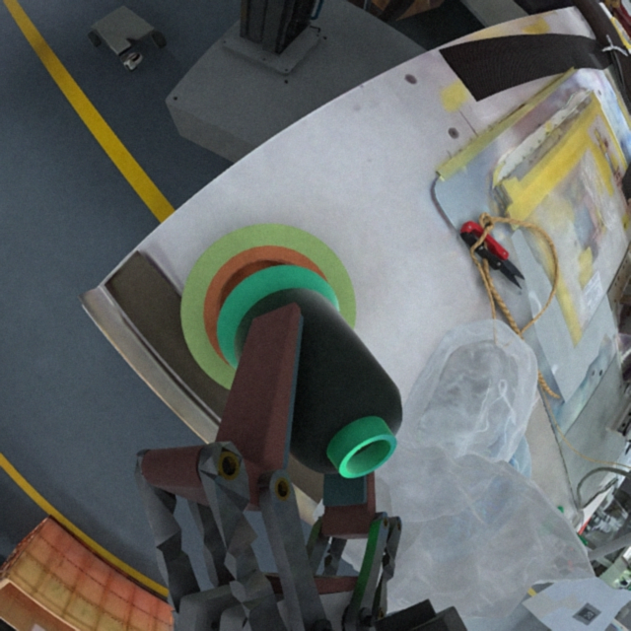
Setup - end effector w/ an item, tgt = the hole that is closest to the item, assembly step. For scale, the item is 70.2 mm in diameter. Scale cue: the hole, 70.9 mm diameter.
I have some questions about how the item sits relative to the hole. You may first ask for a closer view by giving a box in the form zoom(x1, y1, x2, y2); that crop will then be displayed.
zoom(90, 210, 420, 540)
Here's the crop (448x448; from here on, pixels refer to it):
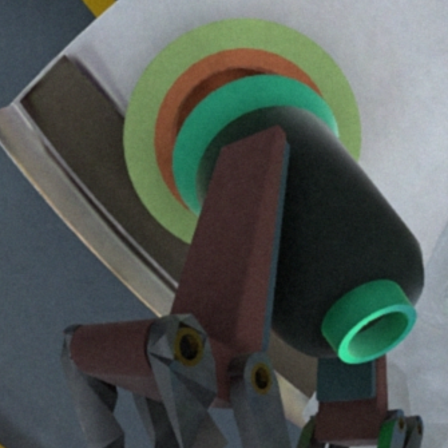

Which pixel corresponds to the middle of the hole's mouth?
(244,140)

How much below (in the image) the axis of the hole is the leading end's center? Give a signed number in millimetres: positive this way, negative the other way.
3

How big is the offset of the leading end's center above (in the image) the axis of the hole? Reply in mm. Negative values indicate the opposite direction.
-3

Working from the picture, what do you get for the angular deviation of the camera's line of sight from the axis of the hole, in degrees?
8.1

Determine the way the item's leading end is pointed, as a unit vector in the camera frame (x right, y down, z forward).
[-0.38, -0.46, 0.80]

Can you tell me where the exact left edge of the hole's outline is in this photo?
(169,142)

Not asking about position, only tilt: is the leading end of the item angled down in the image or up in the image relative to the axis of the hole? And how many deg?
20.6° up

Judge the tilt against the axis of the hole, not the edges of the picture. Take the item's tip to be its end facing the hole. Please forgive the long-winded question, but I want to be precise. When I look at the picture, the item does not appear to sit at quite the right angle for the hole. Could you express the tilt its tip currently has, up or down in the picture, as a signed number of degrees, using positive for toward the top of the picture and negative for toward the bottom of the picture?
+20.6°

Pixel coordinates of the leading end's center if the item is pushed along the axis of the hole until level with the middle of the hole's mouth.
(251,147)

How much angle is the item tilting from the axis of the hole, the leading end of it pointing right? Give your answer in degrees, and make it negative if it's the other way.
-10.9

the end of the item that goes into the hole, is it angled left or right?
left

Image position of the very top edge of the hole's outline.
(243,65)

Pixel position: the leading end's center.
(257,157)
